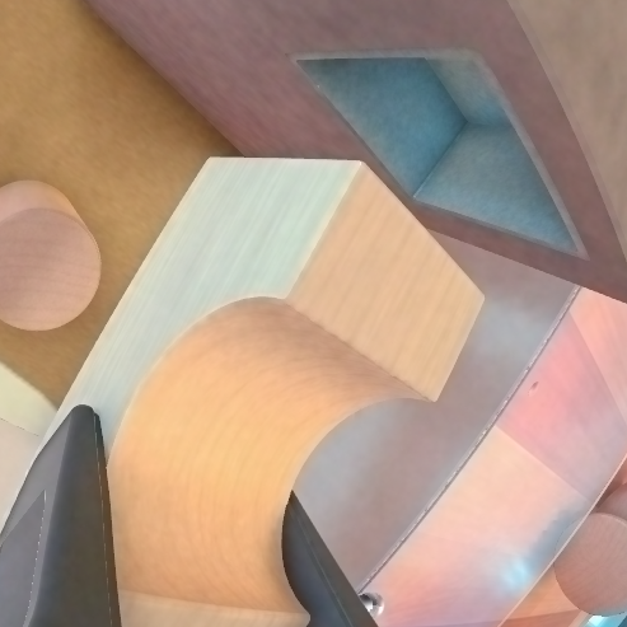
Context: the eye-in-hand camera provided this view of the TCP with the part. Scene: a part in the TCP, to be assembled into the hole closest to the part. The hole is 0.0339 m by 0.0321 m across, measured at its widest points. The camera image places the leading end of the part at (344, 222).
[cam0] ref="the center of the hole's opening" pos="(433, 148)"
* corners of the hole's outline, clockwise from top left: (294, 60), (473, 58), (579, 252), (411, 198)
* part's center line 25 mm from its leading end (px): (247, 396)
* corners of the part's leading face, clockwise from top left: (208, 155), (364, 158), (488, 296), (332, 259)
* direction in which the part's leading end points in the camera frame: [0.48, -0.84, 0.24]
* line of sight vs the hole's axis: 67°
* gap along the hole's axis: 14.6 mm
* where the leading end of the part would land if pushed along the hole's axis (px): (408, 139)
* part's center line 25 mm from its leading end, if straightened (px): (223, 377)

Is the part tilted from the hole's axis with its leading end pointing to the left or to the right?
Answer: left

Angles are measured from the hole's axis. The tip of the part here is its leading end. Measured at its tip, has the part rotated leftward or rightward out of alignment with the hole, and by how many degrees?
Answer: Leftward, 9°

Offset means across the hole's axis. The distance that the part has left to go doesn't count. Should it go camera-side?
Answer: Yes.

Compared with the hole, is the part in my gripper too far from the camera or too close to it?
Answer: It's too far from the camera.

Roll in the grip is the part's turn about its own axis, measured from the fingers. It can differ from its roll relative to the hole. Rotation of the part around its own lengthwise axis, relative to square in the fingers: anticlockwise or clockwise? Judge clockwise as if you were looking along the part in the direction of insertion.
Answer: clockwise

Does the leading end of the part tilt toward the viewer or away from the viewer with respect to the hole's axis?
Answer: away

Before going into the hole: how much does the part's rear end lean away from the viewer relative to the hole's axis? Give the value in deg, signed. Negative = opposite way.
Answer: -6

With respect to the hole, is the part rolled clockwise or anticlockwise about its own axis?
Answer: clockwise
